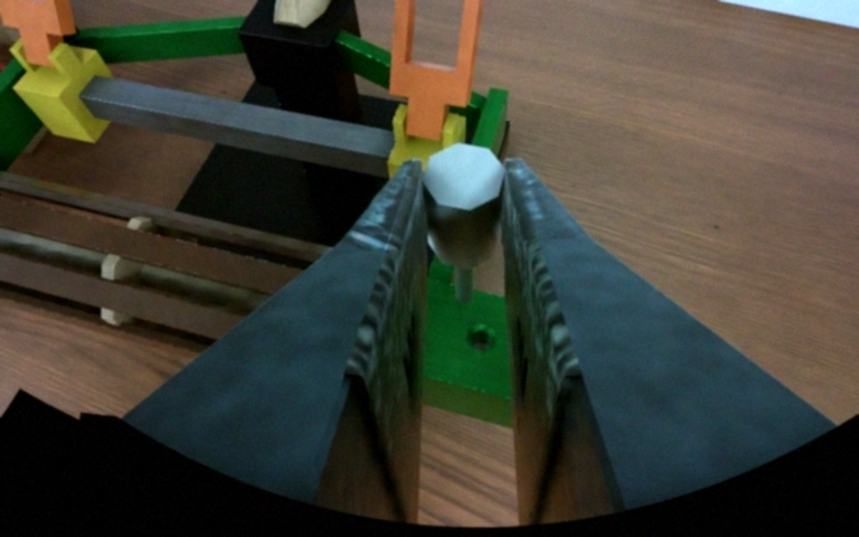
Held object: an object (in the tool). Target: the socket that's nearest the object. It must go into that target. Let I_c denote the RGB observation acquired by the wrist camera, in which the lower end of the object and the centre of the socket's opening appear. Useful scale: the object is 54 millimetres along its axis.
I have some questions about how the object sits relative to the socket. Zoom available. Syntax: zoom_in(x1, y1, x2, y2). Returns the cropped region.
zoom_in(400, 190, 580, 370)
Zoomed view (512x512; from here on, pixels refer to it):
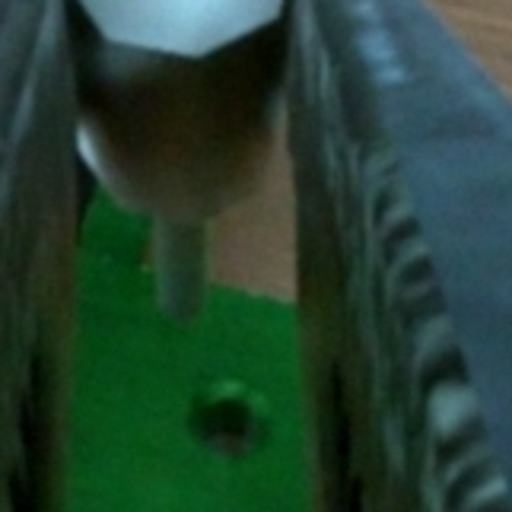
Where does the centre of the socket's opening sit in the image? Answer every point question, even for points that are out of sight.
(229, 421)
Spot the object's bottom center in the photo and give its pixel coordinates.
(182, 317)
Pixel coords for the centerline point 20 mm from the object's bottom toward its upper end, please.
(182, 214)
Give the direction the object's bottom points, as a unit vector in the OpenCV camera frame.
[0.06, 0.47, 0.88]
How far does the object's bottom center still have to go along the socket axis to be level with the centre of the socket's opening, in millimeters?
8.9 mm
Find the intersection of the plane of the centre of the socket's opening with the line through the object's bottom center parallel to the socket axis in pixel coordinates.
(182, 358)
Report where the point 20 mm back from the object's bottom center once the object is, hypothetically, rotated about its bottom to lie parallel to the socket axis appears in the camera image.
(185, 208)
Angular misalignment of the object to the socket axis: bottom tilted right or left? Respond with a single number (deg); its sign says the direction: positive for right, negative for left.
1
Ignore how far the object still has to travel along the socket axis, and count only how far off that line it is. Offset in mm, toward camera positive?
-6.2 mm
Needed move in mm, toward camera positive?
6.2 mm
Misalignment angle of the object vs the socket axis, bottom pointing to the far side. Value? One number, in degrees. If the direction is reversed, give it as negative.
2
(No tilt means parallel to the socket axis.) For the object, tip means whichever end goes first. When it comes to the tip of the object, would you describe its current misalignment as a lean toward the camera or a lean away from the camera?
Away
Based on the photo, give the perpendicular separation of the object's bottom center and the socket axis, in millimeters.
7.9
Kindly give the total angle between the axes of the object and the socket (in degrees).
2
